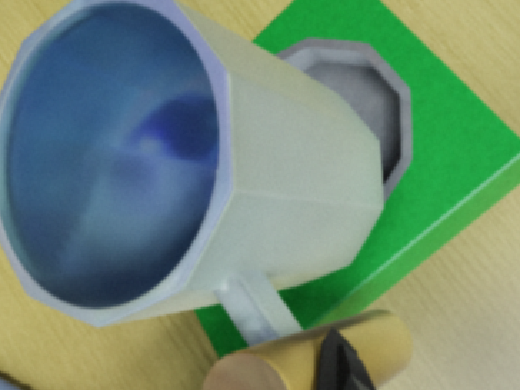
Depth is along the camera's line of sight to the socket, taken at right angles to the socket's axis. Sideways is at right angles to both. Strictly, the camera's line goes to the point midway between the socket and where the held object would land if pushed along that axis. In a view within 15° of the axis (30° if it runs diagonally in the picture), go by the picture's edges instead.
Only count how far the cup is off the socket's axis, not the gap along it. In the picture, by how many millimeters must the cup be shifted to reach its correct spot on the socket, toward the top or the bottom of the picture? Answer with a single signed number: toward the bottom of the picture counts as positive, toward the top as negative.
-19 mm
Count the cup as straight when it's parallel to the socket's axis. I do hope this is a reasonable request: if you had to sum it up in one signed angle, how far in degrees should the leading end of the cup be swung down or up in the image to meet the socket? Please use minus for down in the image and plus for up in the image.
-9°
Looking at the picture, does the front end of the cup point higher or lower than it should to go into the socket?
higher
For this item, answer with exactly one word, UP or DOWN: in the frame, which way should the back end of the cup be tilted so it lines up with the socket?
UP
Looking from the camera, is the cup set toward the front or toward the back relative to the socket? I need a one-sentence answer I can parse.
It is set toward the front.
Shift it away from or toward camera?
Away
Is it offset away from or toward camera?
Toward
